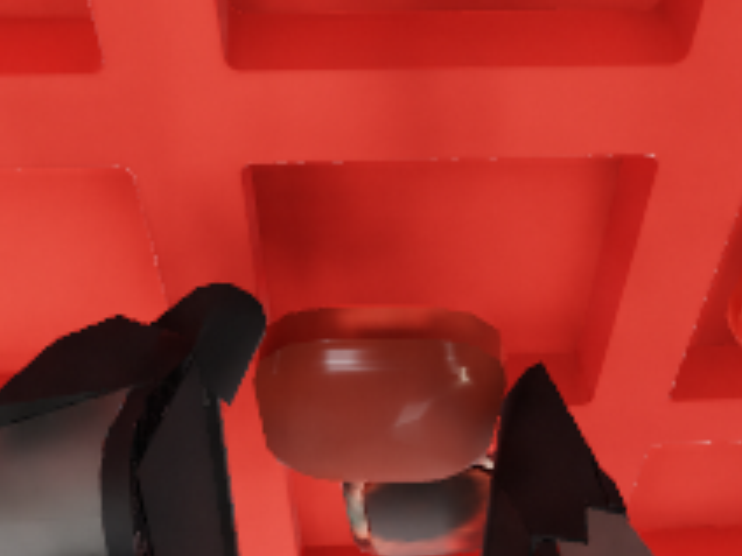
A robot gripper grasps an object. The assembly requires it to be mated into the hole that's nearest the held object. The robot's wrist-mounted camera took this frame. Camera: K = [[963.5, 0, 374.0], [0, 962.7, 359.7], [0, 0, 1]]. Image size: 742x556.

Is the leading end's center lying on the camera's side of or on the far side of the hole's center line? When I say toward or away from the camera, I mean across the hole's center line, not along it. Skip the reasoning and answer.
Far side
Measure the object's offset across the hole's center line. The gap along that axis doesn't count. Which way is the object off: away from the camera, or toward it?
away
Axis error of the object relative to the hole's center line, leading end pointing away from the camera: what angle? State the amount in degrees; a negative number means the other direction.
-8.1
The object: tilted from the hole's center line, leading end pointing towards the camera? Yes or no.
Yes
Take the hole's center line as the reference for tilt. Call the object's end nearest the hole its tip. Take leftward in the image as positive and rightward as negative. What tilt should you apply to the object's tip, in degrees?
5.0°
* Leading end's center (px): [378, 372]
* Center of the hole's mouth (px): [443, 305]
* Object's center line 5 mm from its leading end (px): [379, 404]
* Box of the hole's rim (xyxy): [239, 147, 669, 423]
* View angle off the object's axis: 60.0°
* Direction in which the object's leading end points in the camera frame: [0.00, -0.86, 0.51]
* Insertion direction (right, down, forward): [-0.07, -0.77, 0.63]
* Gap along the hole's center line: 7.6 mm
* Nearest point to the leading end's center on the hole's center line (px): [450, 345]
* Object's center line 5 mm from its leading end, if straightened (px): [381, 400]
